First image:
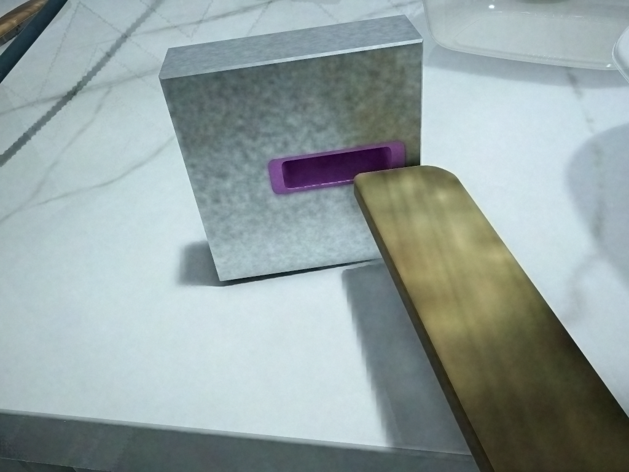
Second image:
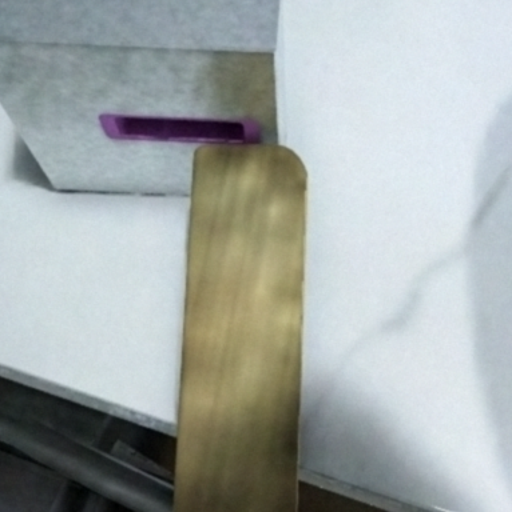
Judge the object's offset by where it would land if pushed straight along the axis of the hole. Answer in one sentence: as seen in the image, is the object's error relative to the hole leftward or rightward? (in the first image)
Its error is rightward.

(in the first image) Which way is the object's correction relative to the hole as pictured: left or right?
Left

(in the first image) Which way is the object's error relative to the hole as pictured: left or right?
Right

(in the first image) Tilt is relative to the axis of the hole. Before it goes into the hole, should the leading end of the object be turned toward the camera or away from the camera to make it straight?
toward

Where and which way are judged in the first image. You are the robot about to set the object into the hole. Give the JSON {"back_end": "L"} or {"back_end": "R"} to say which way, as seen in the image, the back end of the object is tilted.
{"back_end": "R"}

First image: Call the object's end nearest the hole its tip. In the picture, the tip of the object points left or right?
left

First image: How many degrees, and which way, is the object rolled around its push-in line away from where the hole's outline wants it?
4° clockwise.

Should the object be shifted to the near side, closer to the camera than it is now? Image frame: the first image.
Yes

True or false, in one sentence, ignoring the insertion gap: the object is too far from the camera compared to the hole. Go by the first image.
True, it is too far from the camera.

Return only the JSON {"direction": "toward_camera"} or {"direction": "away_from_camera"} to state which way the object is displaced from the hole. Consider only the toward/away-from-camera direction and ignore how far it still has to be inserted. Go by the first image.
{"direction": "away_from_camera"}
